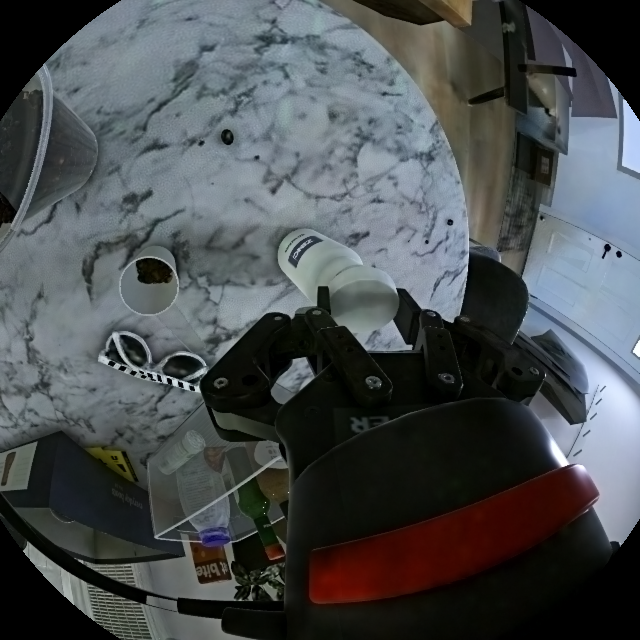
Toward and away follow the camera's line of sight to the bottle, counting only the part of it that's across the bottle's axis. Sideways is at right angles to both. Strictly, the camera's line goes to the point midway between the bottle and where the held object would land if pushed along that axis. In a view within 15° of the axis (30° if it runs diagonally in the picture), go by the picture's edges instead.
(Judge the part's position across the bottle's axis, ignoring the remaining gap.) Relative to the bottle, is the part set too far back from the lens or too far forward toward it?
Too far forward toward the lens, 3.7 mm.

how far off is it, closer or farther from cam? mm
closer, 3.7 mm

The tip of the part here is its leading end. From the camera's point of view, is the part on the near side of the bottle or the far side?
The near side.

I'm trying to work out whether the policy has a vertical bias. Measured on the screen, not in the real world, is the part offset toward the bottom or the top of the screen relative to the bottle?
Top

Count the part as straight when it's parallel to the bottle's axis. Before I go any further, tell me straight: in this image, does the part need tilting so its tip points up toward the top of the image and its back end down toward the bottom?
No

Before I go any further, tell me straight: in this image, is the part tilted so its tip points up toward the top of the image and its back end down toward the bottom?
Yes

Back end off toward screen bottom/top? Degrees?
Toward screen bottom, 27°

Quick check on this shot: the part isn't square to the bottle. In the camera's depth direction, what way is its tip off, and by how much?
Away from the camera, 11°
